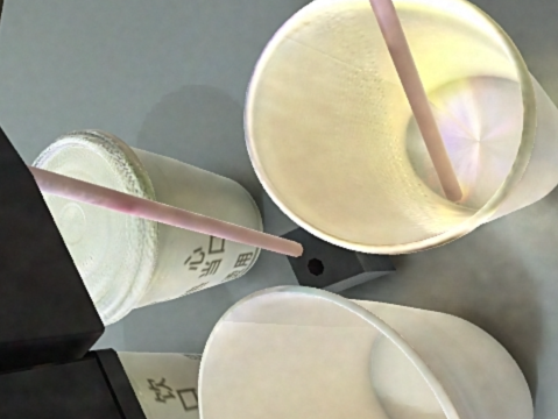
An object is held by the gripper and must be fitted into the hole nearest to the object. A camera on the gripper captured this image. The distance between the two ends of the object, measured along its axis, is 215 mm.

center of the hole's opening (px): (315, 266)
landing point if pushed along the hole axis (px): (323, 249)
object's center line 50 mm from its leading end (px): (228, 231)
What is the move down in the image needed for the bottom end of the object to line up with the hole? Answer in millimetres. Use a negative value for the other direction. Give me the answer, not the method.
6.8
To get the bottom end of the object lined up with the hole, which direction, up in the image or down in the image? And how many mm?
down, 6.8 mm
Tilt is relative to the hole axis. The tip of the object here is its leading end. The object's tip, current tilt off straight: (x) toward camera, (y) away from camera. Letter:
y
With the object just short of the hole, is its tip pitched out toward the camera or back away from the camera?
Back away from the camera
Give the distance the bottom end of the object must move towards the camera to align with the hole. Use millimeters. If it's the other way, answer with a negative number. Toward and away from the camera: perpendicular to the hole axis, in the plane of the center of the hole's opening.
-4.7
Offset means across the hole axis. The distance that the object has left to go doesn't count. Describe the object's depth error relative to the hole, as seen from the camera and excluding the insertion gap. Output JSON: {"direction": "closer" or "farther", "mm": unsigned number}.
{"direction": "closer", "mm": 4.7}
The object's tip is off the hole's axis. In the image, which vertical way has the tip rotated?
Down
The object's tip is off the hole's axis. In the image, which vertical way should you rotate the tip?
Up
